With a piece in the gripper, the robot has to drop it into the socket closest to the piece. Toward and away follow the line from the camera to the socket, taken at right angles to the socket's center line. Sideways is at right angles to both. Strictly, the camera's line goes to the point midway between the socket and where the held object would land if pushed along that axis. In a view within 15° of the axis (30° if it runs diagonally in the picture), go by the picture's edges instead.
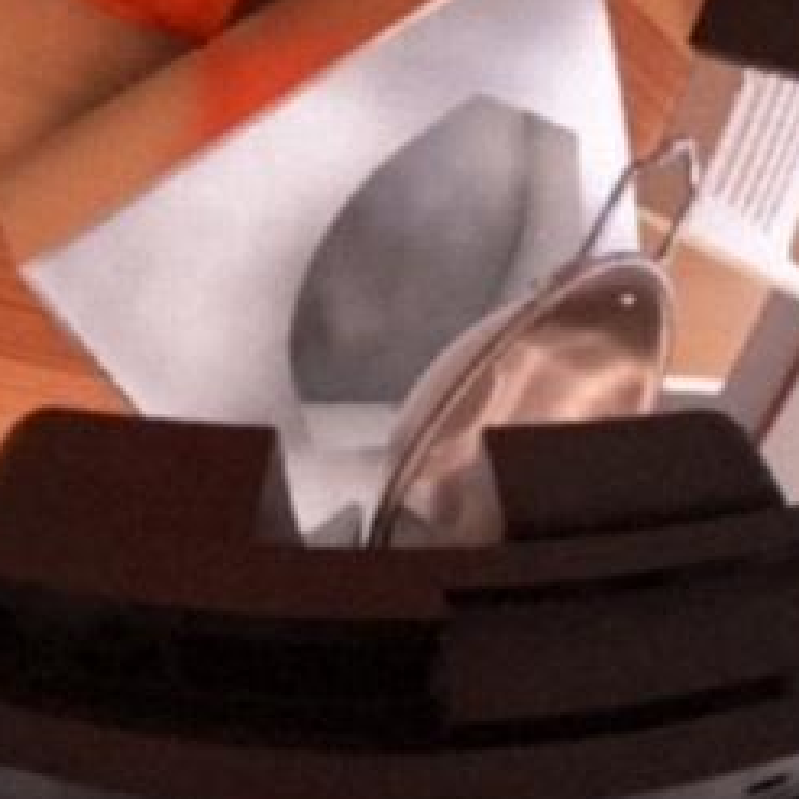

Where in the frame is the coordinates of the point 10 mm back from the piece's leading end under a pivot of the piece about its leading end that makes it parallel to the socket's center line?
(482, 425)
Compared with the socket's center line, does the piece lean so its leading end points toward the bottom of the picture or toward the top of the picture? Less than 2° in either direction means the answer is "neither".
down
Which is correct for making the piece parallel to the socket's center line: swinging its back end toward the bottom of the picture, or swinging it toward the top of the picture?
down
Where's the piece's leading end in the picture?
(455, 403)
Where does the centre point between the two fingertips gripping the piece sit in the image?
(373, 516)
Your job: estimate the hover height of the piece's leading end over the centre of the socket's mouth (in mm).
3.8
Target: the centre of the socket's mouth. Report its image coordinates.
(455, 289)
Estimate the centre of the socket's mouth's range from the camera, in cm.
17.4 cm
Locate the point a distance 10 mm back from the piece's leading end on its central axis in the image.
(484, 423)
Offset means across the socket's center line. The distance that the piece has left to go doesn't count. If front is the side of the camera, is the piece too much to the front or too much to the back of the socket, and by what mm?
Too much to the back, 23.8 mm.
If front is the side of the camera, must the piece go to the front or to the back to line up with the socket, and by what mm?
To the front, 23.8 mm.
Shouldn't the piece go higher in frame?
Yes
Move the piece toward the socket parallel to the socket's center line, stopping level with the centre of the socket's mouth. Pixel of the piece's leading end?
(445, 395)
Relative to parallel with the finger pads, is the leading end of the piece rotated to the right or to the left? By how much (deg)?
39° left
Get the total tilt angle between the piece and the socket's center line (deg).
4
